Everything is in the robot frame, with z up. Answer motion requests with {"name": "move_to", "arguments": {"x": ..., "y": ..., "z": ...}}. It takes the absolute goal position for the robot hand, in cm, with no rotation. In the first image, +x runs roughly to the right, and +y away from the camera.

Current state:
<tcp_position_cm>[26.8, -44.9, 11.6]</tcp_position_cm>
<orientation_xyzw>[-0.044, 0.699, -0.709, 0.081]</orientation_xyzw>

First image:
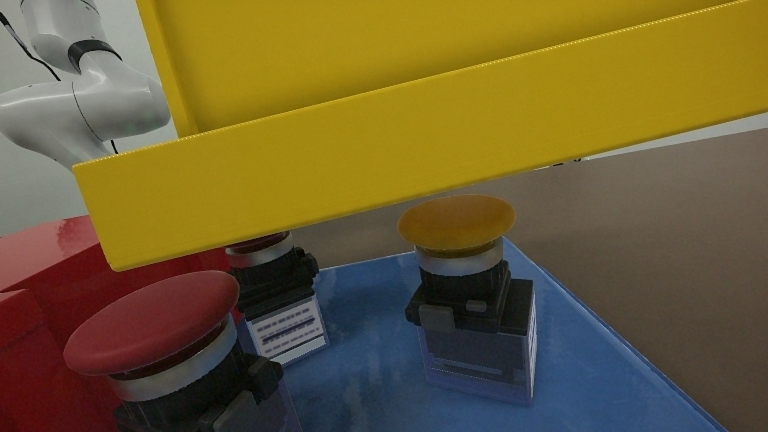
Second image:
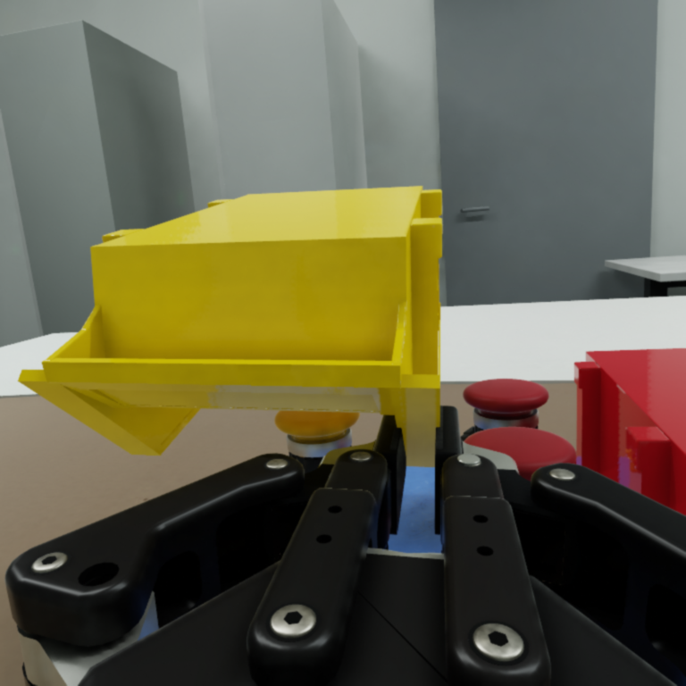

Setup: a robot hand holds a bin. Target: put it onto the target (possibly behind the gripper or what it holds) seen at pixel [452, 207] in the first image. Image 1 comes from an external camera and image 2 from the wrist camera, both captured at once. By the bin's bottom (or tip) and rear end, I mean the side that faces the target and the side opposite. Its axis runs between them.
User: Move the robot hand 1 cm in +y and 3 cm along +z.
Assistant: {"name": "move_to", "arguments": {"x": 26.8, "y": -43.9, "z": 14.6}}
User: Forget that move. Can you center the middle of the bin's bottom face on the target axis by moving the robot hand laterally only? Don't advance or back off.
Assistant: {"name": "move_to", "arguments": {"x": 27.1, "y": -44.8, "z": 11.6}}
